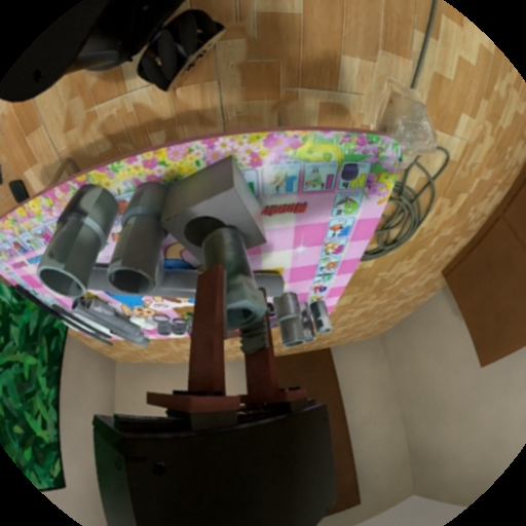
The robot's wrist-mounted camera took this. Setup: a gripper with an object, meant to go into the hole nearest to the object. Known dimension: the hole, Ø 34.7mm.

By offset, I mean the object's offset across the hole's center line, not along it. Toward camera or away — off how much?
4.9 mm away from the camera.
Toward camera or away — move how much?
4.9 mm toward the camera.
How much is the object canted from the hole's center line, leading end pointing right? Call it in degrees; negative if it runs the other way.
-6
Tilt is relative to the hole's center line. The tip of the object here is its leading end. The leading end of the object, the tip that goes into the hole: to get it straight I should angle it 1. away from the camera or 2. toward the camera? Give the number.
2
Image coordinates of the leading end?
(222, 244)
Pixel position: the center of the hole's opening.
(206, 233)
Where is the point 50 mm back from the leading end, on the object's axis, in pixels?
(233, 297)
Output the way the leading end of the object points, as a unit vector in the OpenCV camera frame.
[-0.25, -0.73, 0.64]
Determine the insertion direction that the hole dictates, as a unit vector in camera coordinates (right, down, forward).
[-0.14, -0.80, 0.58]
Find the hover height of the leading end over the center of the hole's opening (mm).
7.3 mm
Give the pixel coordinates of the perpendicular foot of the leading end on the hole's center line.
(205, 239)
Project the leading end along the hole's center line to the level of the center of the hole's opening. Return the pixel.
(222, 237)
